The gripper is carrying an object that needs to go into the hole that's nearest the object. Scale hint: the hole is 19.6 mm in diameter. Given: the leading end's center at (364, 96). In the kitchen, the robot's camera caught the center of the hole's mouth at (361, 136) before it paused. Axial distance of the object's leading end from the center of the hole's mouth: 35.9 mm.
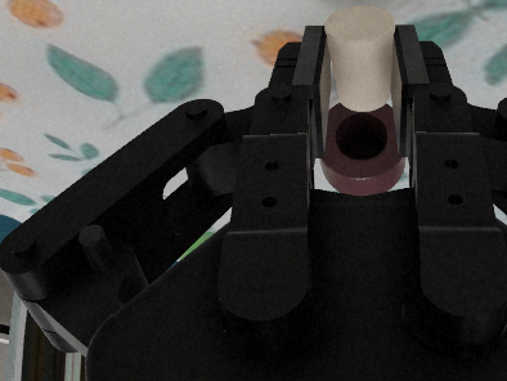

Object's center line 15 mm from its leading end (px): (361, 56)
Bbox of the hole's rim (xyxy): [335, 113, 387, 159]
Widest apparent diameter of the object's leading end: 51 px
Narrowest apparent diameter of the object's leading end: 32 px
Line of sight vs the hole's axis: 27 degrees
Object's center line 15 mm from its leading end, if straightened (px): (362, 69)
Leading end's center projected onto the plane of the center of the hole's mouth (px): (367, 146)
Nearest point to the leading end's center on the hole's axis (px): (357, 84)
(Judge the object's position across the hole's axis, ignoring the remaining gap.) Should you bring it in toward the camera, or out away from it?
Out away from it
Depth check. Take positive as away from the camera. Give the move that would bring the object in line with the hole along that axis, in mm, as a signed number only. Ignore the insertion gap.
+5
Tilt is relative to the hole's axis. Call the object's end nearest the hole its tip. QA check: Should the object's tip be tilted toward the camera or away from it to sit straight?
The tip should be tilted 21° away from the camera.
